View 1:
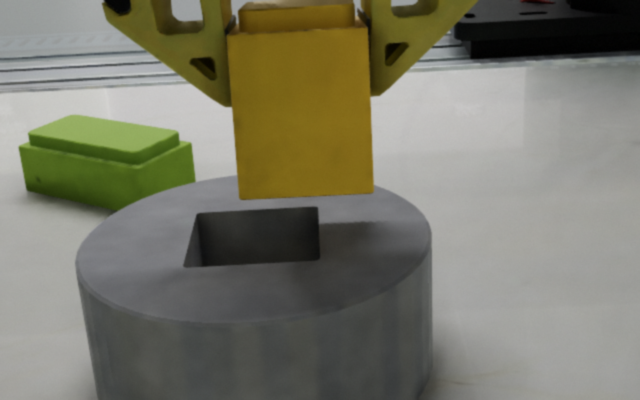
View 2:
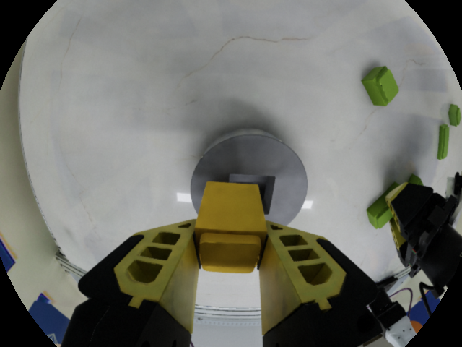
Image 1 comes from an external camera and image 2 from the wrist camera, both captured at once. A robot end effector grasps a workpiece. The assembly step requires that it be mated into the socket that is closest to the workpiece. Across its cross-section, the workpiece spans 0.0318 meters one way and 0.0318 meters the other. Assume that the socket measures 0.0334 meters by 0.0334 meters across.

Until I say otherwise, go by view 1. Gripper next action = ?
Tilt the workpiece's rear end 7° nearer to the camera, pivoting on its leading end. Move the workpiece 14 mm to the left and 3 mm further from the camera. Then slide it straight in.
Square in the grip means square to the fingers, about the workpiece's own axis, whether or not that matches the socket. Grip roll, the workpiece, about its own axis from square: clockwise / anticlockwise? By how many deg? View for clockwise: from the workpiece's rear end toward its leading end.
1° clockwise
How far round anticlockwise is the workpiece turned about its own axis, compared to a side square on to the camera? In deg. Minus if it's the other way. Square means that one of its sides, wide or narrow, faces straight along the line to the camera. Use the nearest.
-2
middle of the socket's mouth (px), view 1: (254, 235)
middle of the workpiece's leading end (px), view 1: (307, 179)
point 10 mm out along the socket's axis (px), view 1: (251, 199)
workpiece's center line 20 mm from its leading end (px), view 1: (302, 100)
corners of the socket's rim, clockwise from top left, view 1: (196, 212), (318, 206), (320, 260), (182, 267)
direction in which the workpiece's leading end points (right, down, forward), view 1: [0.05, 0.96, 0.27]
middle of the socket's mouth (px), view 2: (250, 195)
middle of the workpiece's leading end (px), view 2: (231, 203)
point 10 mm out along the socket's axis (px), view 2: (251, 202)
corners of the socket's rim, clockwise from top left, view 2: (229, 173), (275, 176), (268, 214), (227, 213)
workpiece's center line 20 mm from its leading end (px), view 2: (230, 225)
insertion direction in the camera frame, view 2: [0.01, -0.37, 0.93]
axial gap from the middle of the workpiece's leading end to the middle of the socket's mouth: 15 mm
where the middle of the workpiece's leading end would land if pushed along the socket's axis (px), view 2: (231, 192)
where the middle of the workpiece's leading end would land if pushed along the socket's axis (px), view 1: (311, 235)
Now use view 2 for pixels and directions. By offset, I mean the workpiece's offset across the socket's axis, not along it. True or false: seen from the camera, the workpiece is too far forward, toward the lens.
True
